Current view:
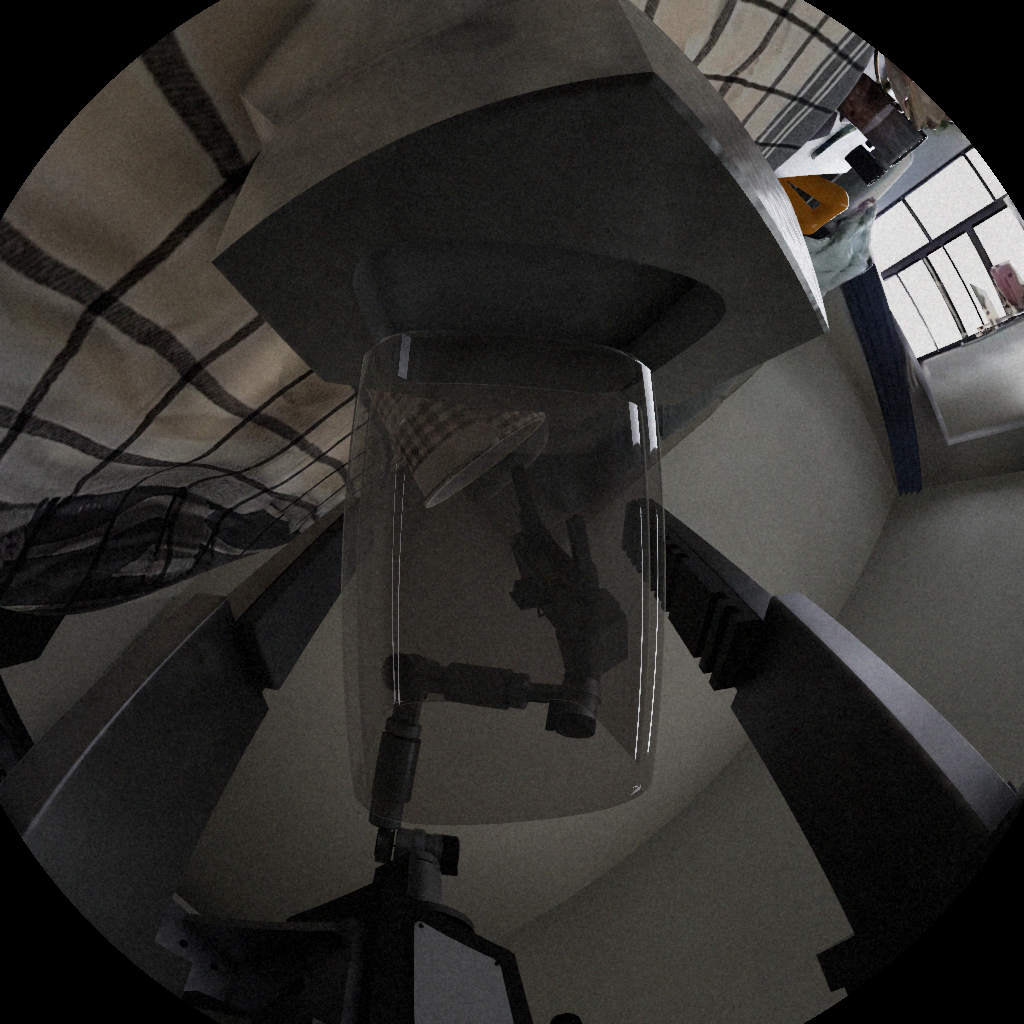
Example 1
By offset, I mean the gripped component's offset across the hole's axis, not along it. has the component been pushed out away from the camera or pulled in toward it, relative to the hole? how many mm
pushed out away from the camera, 14.7 mm
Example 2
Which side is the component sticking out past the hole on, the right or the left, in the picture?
left
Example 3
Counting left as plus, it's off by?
5.9 mm
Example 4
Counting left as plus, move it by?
-5.9 mm
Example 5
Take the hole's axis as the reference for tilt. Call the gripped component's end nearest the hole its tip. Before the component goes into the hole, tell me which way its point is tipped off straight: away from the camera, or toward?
Away
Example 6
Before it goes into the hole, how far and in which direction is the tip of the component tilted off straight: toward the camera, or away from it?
4° away from the camera
